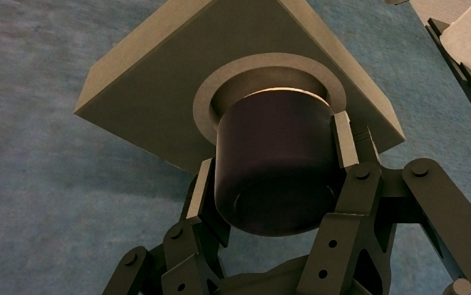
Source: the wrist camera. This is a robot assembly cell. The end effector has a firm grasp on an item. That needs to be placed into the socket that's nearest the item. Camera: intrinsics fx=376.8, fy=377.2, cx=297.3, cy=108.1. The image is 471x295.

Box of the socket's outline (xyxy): [208, 65, 331, 150]
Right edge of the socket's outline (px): [331, 105]
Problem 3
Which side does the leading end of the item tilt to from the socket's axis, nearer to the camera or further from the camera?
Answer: Further
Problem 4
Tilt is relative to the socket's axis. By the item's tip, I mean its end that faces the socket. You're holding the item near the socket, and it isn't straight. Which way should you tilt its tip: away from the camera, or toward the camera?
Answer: toward
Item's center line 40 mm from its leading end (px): [285, 201]
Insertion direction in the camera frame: [-0.13, -0.72, 0.69]
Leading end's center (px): [279, 131]
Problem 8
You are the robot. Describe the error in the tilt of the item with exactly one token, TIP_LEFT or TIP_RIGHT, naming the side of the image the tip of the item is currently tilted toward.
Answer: TIP_RIGHT
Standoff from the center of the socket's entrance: 9.0 mm
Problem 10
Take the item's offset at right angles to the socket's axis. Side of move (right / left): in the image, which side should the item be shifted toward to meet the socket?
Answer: Left
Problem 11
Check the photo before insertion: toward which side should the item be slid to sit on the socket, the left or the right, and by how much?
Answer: The left, 2.8 mm
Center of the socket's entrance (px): [271, 112]
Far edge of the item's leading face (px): [283, 168]
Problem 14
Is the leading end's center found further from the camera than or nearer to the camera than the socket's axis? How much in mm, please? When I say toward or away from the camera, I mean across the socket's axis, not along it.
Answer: Further, 4.2 mm
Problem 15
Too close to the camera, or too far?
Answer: Too far.
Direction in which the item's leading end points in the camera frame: [-0.10, -0.68, 0.73]
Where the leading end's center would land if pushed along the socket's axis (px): [277, 117]
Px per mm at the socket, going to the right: 2.0
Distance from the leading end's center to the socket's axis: 5.1 mm
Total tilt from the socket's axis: 4°
